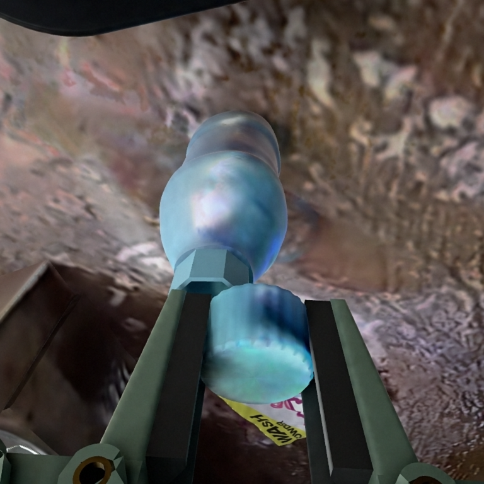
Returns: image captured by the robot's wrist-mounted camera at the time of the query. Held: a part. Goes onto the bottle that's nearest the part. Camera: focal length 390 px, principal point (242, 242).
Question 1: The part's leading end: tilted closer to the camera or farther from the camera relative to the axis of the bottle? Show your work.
Leading end at (256, 318)
10 mm back along its center line: (256, 346)
If it were straight, that would be at (256, 342)
The difference has a component of 4.3 px farther from the camera
At about 2.57 px/mm, that's 4.3 / 2.57 = 1.7 mm
Its back end leans asin(1.7 / 10) = 10° that way, so its leading end points closer to the camera
So: closer
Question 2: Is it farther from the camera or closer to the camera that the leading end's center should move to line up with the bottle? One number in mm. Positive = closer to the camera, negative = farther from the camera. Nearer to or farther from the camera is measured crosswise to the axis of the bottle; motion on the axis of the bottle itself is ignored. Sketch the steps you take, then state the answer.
Leading end at (256, 318), bottle at (208, 309)
Gap along the axis ≈ 4.4 mm
Pushed straight on, it lands at (256, 308)
Its miss has a component of 4.3 px closer to the camera
Scale that way ≈ 2.45 px/mm
Offset = 4.3 / 2.45 = 1.8 mm
So: -1.8
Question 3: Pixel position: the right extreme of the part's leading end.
(308, 322)
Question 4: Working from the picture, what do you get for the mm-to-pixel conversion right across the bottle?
3.2
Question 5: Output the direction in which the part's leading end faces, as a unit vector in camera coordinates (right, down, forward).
[0.04, -0.65, 0.76]
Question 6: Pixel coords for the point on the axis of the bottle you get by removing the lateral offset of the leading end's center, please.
(207, 319)
